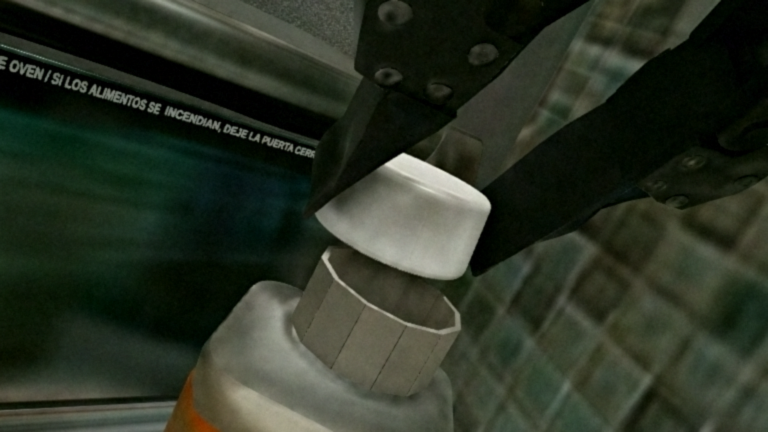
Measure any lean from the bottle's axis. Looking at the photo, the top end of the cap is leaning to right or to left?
left
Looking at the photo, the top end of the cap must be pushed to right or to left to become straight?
right
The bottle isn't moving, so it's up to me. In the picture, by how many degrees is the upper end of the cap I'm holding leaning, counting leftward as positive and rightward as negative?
4°
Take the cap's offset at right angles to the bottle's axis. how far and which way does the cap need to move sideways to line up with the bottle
6.5 mm right
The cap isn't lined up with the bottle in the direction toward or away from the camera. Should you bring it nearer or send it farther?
Nearer
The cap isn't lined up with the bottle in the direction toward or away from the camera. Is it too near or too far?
Too far
